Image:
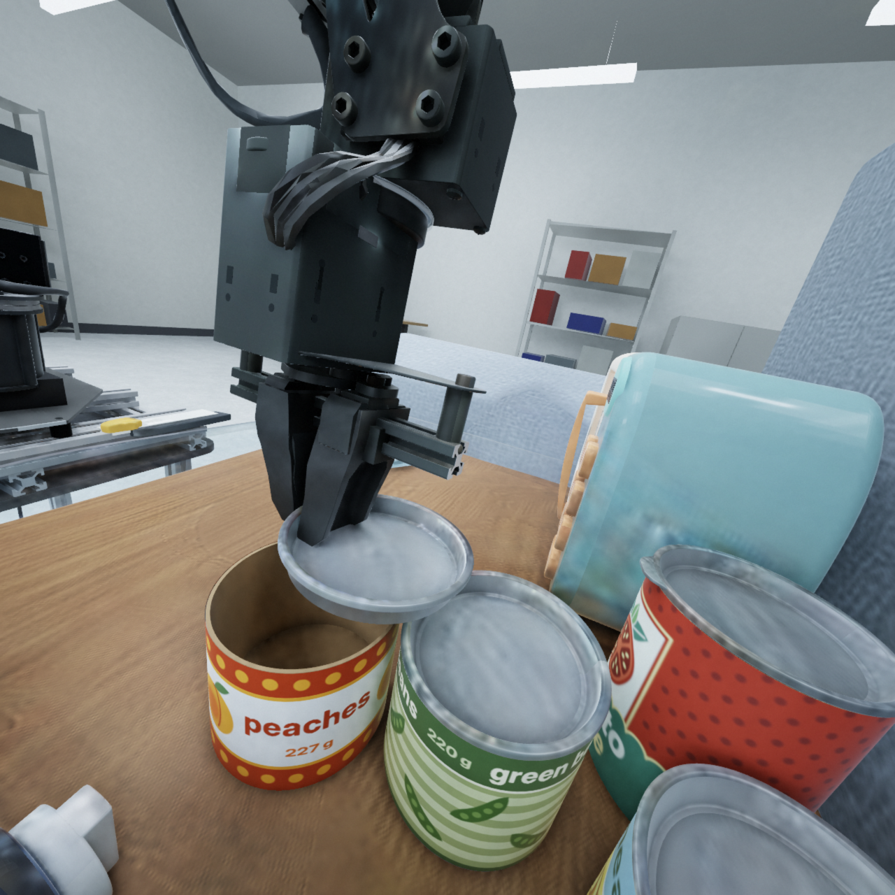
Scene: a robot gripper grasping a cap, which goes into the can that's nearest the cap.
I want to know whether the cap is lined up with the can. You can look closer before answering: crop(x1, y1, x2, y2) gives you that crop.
crop(180, 360, 680, 860)
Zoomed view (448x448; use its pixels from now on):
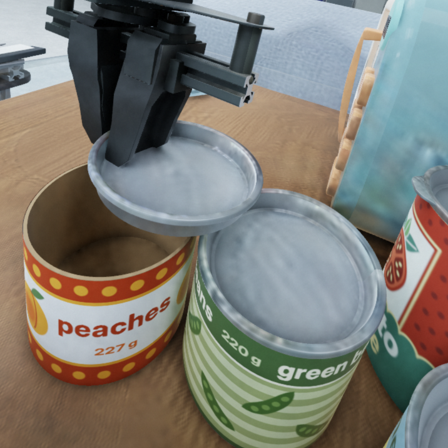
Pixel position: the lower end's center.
(177, 178)
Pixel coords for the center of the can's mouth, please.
(120, 205)
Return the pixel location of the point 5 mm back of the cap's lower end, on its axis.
(179, 167)
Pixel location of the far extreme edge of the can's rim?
(129, 158)
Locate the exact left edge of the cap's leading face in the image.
(96, 171)
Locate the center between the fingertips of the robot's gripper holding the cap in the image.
(123, 143)
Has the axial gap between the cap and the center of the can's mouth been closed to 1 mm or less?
No
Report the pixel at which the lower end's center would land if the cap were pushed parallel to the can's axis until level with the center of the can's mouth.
(173, 207)
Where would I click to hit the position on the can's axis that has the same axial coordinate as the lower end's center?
(122, 174)
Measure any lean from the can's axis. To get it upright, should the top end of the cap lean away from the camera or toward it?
toward
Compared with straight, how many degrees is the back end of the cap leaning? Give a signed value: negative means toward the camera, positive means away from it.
+2°
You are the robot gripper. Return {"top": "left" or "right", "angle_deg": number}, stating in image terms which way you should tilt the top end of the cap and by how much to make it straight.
{"top": "left", "angle_deg": 4}
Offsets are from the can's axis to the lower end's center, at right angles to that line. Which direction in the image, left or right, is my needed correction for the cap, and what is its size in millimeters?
Left, 21.0 mm
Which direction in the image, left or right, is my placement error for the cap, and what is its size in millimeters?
Right, 21.0 mm
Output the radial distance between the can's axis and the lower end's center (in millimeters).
21.0 mm
